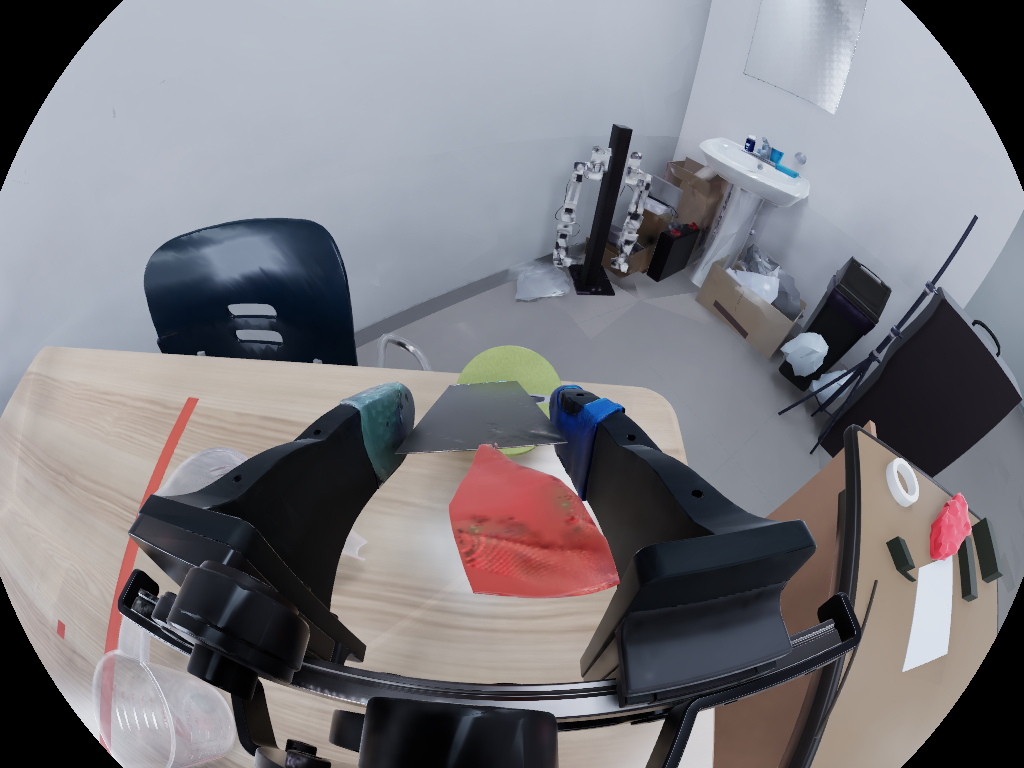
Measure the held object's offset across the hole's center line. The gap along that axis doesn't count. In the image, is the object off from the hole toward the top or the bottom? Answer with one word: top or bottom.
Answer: top
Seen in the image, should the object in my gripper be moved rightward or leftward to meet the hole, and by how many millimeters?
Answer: Rightward, 18.0 mm
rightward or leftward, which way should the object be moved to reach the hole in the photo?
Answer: rightward
